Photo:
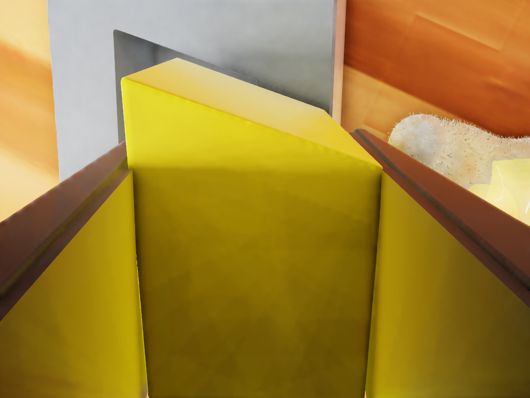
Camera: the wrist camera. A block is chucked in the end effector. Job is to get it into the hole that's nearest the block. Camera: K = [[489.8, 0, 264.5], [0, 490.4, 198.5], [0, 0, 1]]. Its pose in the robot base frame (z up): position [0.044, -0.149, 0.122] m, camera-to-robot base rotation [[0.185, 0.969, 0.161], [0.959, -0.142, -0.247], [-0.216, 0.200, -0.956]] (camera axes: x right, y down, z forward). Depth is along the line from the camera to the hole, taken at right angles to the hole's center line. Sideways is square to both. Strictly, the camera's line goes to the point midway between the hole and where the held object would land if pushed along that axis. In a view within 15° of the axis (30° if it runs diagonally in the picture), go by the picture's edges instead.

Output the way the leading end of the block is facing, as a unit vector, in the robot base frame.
[-0.17, -0.23, -0.96]
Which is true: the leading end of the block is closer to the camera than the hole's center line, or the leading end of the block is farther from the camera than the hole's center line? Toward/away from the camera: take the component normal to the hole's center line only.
closer
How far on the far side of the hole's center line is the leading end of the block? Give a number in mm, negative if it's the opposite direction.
-12.2
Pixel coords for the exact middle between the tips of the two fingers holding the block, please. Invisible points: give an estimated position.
(247, 148)
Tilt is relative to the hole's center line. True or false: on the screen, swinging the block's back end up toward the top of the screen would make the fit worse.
False
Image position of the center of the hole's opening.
(186, 157)
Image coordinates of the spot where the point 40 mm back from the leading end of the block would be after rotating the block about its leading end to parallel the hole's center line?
(167, 251)
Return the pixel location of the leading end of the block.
(252, 188)
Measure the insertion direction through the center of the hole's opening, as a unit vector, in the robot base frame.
[0.00, 0.00, -1.00]
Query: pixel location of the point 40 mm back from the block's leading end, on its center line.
(257, 293)
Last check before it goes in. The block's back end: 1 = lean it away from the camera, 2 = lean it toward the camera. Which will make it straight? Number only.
1
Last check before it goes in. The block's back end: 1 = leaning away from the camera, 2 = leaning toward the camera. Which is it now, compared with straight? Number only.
2
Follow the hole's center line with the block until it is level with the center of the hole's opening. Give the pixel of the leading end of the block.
(260, 182)
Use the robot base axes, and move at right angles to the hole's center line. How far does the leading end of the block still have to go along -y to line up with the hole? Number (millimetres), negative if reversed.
+14.7
